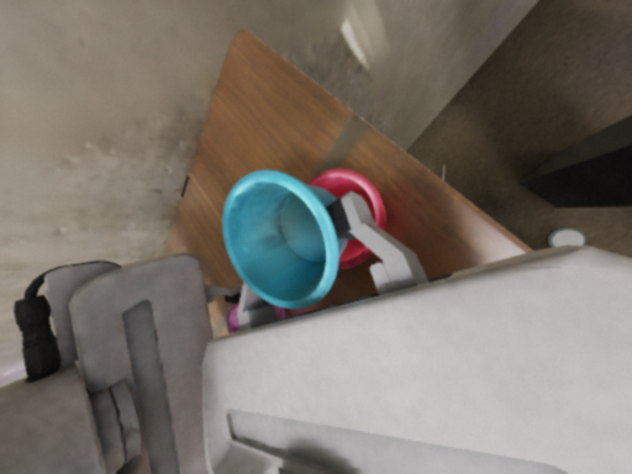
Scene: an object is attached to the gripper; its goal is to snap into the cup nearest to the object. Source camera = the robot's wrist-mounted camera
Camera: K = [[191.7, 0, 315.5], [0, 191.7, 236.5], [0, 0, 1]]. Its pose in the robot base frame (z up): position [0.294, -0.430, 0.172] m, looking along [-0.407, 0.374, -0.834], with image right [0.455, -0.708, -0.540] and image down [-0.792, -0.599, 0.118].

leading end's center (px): (312, 226)
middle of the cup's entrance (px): (332, 220)
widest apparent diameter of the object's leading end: 79 px
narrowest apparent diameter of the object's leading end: 67 px
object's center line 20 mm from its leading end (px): (297, 233)
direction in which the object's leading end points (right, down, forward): [0.47, -0.27, 0.84]
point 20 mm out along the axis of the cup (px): (317, 221)
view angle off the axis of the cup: 28 deg
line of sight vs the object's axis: 32 deg
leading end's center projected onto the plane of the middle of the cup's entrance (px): (317, 225)
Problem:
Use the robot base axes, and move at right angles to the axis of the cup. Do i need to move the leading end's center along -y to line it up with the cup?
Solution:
yes
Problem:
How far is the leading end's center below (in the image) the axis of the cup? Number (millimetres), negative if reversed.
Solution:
2.7
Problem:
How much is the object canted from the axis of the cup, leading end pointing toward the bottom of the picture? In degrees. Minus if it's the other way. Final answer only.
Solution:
-9
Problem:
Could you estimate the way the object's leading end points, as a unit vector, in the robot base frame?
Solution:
[0.09, 0.14, -0.99]
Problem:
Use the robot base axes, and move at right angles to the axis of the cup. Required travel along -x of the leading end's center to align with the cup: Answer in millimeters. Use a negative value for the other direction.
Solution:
-10.7
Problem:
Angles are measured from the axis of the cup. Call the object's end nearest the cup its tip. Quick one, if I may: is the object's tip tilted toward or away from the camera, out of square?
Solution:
Away
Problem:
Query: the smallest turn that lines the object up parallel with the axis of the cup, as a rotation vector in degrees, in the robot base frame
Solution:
[-8, 5, 0]
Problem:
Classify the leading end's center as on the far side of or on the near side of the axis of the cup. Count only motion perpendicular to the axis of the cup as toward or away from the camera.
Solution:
far side
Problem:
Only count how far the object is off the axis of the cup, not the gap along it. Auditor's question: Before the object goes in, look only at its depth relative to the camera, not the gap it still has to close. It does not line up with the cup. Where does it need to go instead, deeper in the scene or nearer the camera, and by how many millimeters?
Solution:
Nearer the camera, 13.5 mm
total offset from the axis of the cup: 13.7 mm
